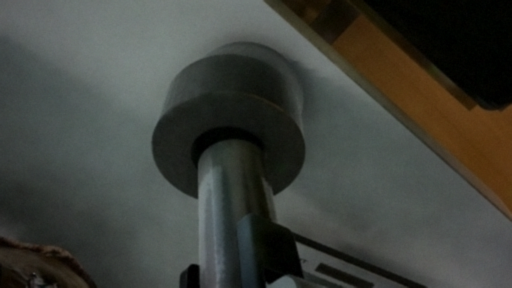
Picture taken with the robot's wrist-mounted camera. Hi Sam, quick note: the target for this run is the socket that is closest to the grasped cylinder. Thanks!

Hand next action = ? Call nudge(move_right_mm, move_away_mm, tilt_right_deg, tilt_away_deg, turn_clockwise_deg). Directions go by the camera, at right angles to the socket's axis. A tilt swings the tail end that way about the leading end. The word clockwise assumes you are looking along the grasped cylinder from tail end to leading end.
nudge(-2.0, -1.3, -7, 0, 0)
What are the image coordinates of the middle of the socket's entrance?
[228, 156]
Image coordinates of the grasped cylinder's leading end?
[232, 164]
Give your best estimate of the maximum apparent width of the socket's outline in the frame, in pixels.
76
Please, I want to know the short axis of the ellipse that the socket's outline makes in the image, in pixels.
56
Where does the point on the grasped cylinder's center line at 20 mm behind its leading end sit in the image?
[235, 196]
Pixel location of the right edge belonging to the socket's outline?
[266, 159]
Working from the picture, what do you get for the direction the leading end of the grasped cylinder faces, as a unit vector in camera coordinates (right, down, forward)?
[-0.12, -0.66, 0.74]
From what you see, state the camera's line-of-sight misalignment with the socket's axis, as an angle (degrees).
43
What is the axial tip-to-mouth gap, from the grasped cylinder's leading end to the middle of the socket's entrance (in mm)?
4
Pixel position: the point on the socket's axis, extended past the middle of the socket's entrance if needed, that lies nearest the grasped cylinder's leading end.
[228, 161]
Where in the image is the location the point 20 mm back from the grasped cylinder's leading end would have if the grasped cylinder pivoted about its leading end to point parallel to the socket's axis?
[230, 195]
